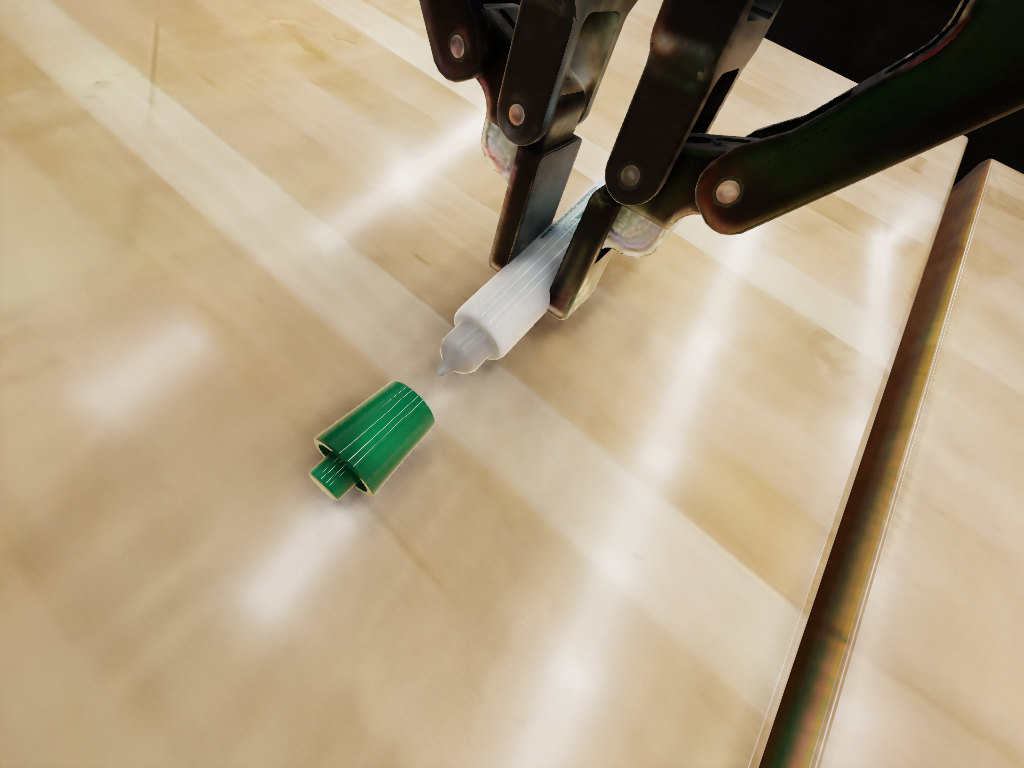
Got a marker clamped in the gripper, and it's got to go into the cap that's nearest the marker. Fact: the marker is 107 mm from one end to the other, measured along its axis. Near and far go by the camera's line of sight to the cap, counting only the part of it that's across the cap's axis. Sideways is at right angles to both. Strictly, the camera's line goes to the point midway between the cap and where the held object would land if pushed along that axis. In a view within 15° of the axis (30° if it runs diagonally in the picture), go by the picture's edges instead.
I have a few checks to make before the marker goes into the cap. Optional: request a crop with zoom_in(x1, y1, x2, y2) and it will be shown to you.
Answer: zoom_in(290, 190, 530, 430)
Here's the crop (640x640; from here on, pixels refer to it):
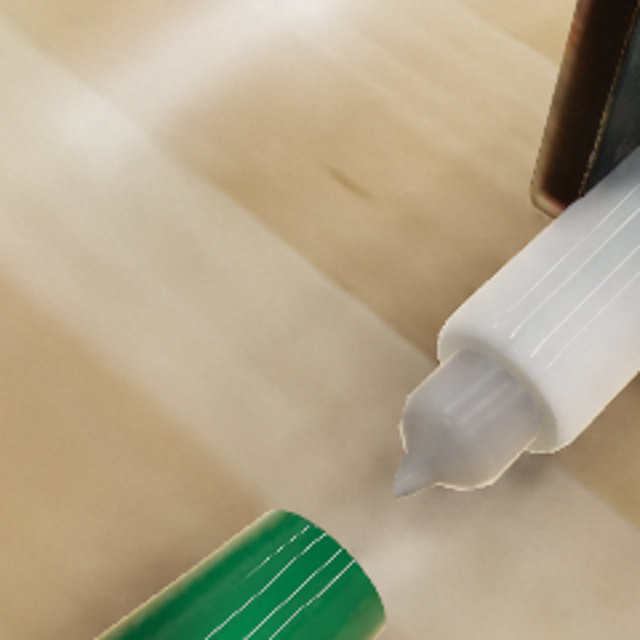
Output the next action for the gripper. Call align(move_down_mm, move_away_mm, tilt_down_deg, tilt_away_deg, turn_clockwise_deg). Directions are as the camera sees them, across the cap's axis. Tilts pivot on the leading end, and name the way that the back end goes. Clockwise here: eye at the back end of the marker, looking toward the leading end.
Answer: align(0.9, 1.5, 2, 6, 0)
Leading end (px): [394, 495]
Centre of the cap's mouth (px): [326, 571]
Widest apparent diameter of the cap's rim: 149 px
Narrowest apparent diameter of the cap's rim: 51 px
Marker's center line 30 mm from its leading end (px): [586, 305]
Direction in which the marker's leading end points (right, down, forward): [-0.61, 0.68, -0.41]
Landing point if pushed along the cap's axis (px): [323, 560]
